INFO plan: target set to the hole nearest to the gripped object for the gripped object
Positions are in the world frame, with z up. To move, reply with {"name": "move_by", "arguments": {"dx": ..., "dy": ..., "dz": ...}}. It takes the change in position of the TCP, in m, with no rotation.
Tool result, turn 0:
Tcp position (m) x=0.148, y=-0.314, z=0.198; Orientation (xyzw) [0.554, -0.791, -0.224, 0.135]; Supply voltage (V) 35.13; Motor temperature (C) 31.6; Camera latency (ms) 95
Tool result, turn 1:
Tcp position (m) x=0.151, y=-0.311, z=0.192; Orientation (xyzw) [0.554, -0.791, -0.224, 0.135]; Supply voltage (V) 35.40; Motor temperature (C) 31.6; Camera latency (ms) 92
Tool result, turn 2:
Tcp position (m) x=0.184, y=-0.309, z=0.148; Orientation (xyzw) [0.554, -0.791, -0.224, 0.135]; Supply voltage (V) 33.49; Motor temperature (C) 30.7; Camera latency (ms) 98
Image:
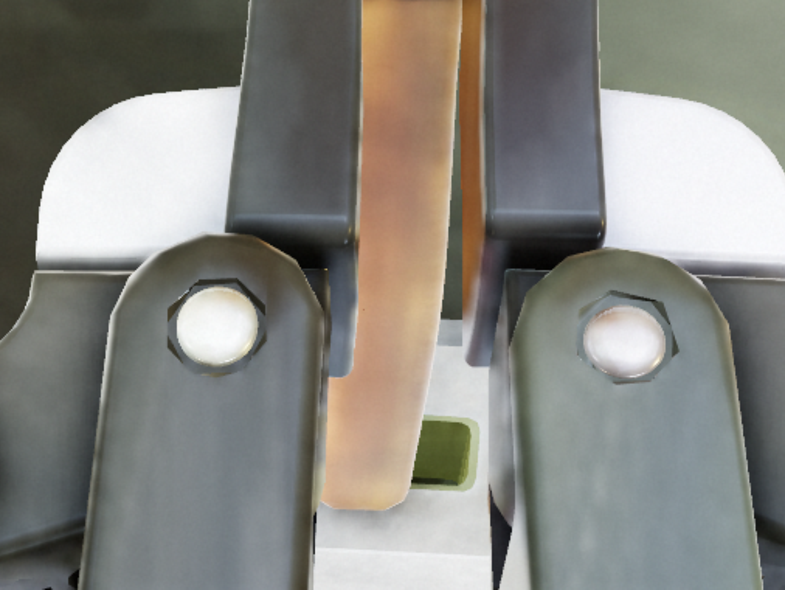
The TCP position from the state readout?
x=0.184, y=-0.309, z=0.148
